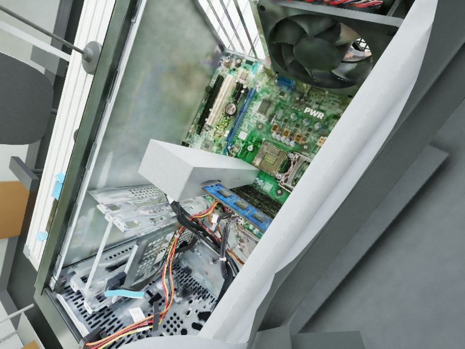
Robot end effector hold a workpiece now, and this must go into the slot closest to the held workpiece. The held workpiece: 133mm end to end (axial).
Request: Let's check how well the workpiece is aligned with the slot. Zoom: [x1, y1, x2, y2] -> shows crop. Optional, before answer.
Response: [160, 130, 290, 260]
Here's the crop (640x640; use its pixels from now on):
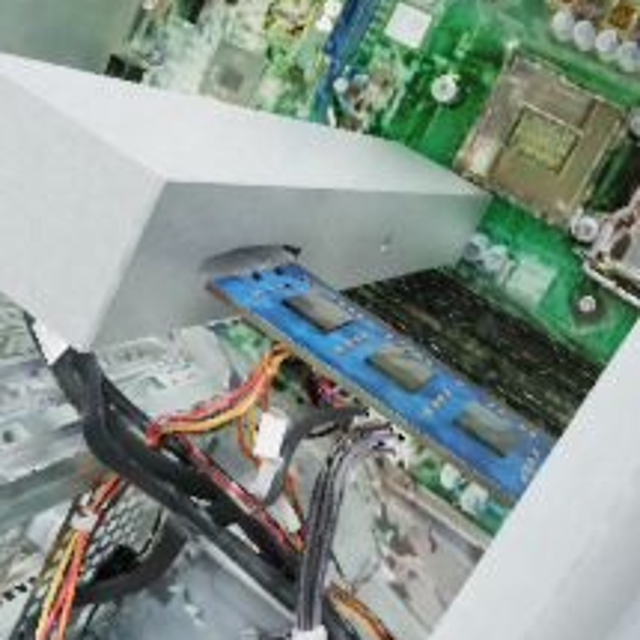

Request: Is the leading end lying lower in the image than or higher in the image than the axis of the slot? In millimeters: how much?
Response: lower, 2.1 mm

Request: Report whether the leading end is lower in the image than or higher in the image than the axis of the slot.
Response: lower

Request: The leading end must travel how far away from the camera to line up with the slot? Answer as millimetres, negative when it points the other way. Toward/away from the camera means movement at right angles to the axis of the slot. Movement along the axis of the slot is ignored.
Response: 0.1

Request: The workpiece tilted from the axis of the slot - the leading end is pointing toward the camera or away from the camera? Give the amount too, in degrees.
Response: toward, 2.8°
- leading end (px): [255, 274]
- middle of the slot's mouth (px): [255, 258]
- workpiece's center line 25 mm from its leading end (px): [385, 364]
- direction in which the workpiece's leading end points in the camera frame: [-0.81, -0.52, 0.27]
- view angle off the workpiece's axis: 70.3°
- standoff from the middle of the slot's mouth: 1.5 mm
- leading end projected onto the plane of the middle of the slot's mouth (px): [247, 269]
